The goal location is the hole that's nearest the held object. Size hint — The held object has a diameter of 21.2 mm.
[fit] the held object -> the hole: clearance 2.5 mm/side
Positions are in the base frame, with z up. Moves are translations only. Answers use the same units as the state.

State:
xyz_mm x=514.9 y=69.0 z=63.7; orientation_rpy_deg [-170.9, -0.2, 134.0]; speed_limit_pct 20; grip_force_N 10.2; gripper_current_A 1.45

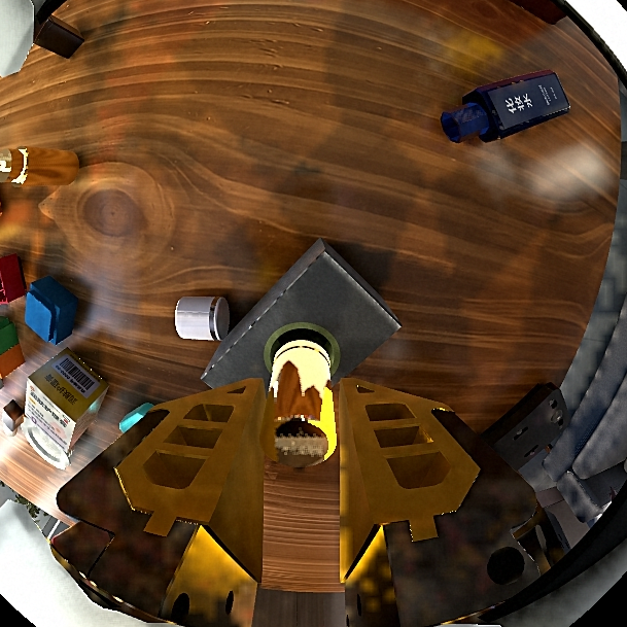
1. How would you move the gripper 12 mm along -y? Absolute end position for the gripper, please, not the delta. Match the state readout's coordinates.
x=514.9 y=57.0 z=63.7
